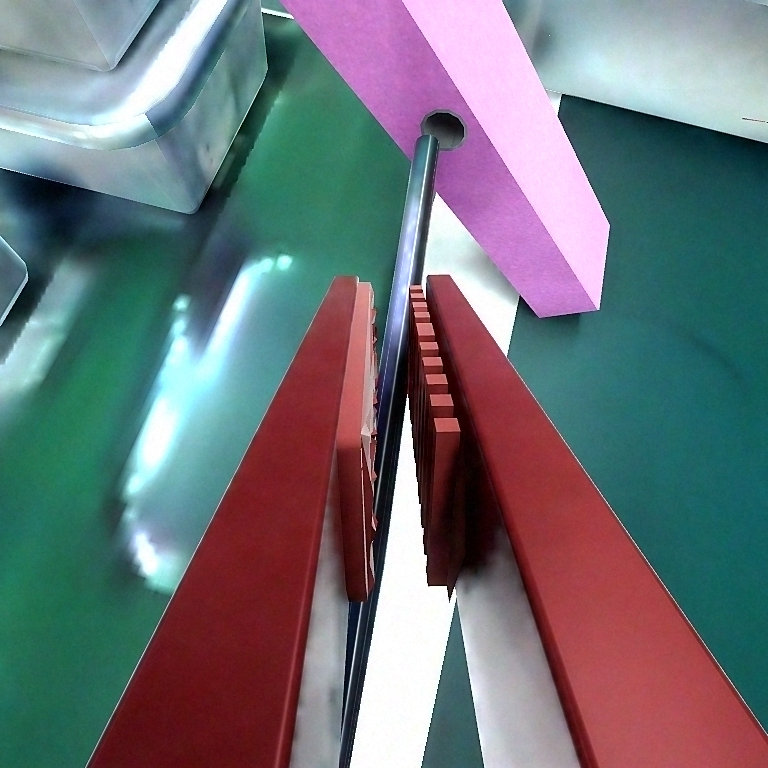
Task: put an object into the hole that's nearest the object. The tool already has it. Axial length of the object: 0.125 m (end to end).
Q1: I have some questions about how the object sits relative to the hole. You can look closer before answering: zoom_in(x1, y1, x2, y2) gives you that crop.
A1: zoom_in(340, 60, 510, 230)
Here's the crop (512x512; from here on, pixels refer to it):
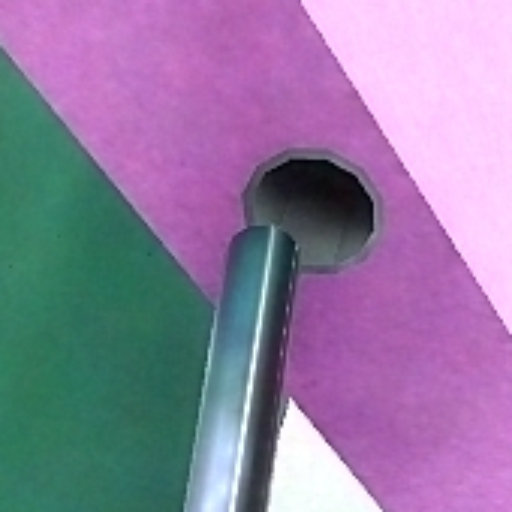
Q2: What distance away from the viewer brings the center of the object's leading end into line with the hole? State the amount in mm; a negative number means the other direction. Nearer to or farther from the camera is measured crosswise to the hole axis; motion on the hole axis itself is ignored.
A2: -2
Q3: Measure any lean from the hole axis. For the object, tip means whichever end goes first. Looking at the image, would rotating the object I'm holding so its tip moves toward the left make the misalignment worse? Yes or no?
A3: Yes
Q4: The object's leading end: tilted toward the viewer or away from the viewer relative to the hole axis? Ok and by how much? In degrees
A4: 1 degree away
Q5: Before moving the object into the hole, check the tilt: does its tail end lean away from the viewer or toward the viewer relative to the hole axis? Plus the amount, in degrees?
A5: 1 degree toward
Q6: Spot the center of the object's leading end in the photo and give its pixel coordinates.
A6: (264, 245)
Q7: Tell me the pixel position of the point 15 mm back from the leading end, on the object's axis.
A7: (241, 407)
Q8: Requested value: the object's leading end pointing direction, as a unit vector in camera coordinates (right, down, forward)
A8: [0.14, -0.93, 0.33]
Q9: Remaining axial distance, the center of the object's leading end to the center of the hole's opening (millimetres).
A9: 2 mm
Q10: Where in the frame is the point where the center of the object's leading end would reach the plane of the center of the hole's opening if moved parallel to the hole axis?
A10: (271, 223)
